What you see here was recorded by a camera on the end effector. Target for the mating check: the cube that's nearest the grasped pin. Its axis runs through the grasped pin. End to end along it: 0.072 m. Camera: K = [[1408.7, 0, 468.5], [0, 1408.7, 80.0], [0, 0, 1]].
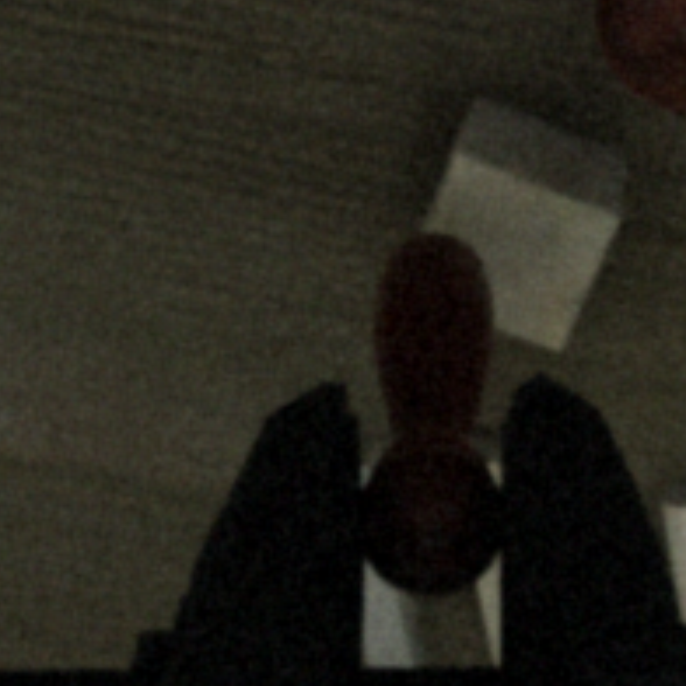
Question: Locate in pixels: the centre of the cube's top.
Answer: (508, 256)
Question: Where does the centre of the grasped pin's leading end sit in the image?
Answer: (434, 277)
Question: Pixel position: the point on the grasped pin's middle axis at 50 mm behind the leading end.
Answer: (431, 453)
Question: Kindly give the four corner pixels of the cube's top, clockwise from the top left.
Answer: (455, 152), (622, 218), (560, 356), (399, 293)
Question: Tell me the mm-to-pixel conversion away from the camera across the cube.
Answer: 5.3
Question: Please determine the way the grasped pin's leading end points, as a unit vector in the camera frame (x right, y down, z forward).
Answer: [-0.02, -0.33, 0.94]
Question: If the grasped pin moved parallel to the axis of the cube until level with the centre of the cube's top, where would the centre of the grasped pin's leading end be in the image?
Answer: (443, 251)
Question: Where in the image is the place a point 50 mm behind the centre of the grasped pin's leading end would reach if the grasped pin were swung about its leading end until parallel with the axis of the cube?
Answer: (371, 451)
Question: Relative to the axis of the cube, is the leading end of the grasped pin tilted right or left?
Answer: Left
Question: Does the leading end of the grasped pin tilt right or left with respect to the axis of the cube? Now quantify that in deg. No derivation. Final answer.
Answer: Left, 9 deg
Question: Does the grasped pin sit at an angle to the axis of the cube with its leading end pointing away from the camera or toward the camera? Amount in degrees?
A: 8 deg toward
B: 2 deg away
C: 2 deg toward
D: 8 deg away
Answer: B
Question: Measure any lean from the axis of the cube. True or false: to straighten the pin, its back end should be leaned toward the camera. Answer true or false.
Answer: false
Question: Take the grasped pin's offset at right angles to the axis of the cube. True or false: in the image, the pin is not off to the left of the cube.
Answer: False
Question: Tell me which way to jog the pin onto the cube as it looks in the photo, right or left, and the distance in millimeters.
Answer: Right, 10.8 millimeters
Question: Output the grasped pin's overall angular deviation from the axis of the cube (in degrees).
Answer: 9 deg
